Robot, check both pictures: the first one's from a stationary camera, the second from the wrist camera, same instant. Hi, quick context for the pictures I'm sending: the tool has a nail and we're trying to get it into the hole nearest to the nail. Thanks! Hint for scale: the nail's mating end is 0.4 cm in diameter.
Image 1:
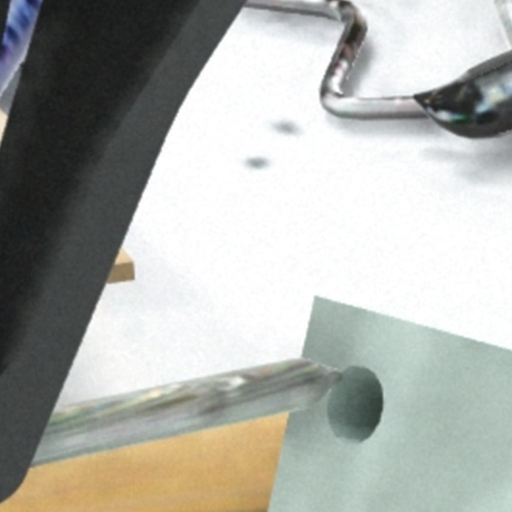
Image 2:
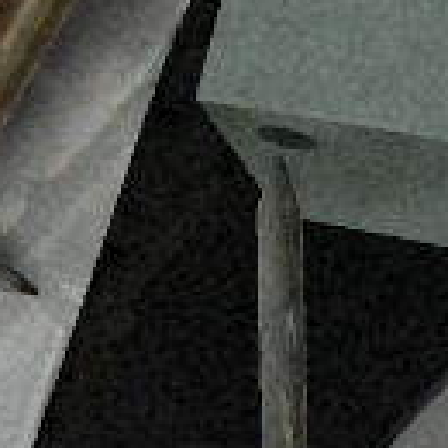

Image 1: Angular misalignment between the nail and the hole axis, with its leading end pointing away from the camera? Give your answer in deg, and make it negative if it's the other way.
+12

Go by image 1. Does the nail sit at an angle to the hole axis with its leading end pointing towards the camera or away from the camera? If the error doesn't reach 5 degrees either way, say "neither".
Away

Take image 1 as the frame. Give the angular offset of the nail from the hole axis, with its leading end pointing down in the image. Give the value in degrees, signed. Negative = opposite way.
-12

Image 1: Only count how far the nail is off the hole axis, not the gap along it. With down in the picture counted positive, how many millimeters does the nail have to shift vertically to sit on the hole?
2 mm

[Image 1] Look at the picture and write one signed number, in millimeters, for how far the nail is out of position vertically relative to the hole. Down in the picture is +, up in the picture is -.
-2 mm
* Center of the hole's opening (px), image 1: x=355, y=404
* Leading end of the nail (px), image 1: x=338, y=375
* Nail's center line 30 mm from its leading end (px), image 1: x=103, y=424
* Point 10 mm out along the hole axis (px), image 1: x=261, y=391
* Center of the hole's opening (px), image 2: x=287, y=138
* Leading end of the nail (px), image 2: x=278, y=156
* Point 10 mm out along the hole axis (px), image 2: x=263, y=240
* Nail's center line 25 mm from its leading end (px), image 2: x=284, y=431
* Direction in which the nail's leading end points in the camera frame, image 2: [-0.02, -1.00, -0.08]
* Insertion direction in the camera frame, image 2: [0.23, -0.97, 0.04]
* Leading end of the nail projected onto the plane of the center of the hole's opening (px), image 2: x=284, y=131
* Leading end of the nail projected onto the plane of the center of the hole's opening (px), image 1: x=361, y=378
